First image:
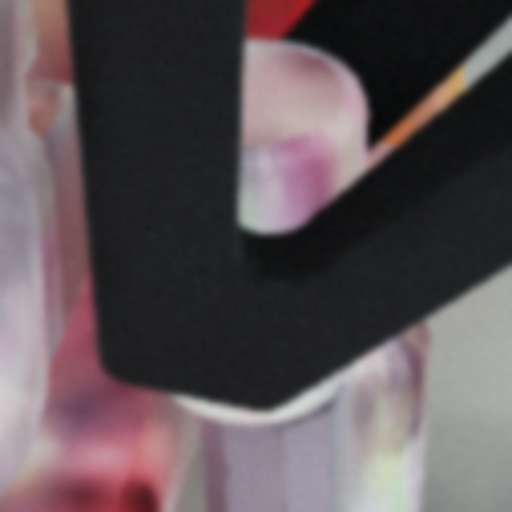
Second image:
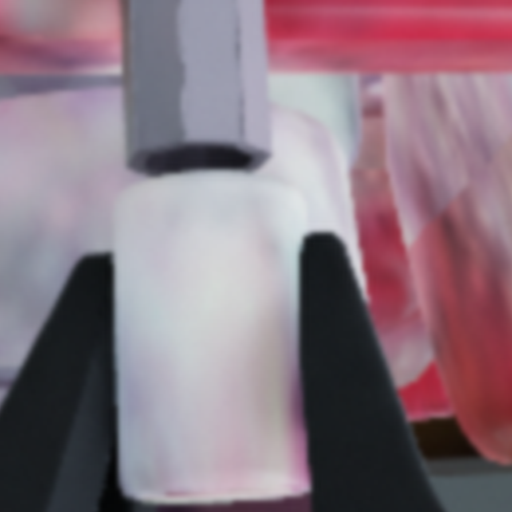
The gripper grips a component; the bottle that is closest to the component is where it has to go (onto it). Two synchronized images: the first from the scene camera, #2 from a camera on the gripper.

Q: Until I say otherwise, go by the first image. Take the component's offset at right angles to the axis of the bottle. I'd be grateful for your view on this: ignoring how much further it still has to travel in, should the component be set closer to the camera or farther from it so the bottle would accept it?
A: farther

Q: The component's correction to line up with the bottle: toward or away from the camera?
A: Away

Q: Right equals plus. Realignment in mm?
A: 1.7 mm

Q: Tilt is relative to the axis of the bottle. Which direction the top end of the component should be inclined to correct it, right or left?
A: It should be inclined to the left.
